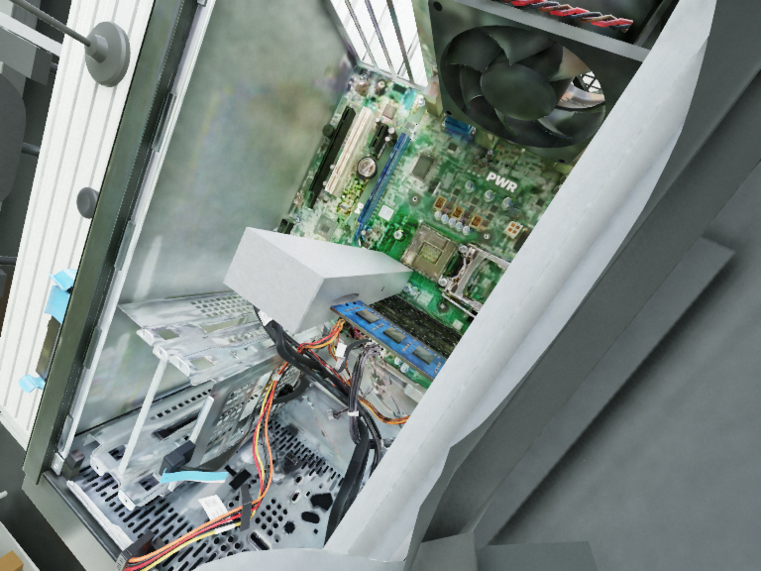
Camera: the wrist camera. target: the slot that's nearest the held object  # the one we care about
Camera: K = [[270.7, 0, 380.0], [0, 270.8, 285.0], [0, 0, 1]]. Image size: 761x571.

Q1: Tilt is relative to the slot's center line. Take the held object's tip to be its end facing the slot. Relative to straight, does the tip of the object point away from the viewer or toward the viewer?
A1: away
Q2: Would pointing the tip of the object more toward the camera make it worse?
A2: No
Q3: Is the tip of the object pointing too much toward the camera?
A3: No
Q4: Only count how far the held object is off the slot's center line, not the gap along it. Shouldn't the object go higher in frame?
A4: Yes
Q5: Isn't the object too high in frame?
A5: No
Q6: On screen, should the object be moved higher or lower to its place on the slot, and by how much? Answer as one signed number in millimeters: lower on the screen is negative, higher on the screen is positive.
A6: +2.1 mm
